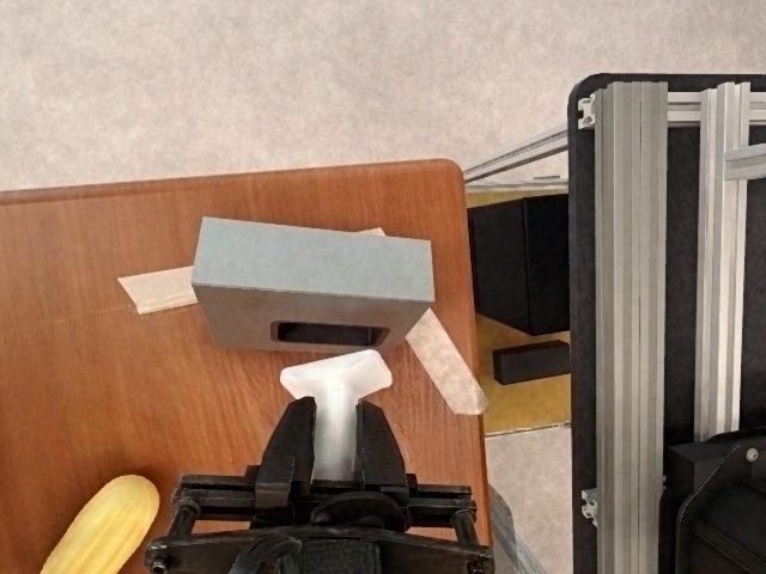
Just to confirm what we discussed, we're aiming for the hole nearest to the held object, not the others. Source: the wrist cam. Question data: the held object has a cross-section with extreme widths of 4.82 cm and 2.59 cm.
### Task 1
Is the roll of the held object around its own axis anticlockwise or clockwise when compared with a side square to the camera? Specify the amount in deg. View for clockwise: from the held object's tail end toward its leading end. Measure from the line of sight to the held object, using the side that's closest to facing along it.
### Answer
Anticlockwise, 24°
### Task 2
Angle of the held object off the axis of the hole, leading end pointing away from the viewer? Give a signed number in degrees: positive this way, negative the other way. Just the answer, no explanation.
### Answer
18
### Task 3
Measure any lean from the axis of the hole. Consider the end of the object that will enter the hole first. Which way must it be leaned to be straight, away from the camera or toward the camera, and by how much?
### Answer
Toward the camera, 18°
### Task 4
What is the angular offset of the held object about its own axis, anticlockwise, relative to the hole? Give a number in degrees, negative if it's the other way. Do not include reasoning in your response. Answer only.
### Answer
31
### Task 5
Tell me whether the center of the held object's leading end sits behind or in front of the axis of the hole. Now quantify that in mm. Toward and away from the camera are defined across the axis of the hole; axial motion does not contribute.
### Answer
In front, 7 mm
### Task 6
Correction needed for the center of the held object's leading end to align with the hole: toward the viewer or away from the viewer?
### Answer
Away
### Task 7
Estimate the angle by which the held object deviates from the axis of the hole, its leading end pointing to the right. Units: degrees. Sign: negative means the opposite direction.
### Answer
1
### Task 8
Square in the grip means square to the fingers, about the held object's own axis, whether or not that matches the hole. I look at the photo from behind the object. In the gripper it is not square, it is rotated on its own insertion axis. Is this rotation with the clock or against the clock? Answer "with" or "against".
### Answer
against
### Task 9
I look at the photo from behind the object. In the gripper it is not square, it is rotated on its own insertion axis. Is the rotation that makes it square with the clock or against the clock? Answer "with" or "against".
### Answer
with
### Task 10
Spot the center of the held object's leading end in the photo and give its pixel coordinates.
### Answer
(336, 372)
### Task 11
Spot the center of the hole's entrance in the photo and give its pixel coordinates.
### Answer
(329, 334)
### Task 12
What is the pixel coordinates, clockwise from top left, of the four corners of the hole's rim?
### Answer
(278, 321), (385, 328), (373, 346), (277, 341)
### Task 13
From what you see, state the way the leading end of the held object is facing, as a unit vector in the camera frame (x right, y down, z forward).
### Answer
[-0.03, -0.73, 0.68]
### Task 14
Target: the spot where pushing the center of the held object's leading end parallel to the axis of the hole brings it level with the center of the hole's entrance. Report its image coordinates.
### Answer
(338, 330)
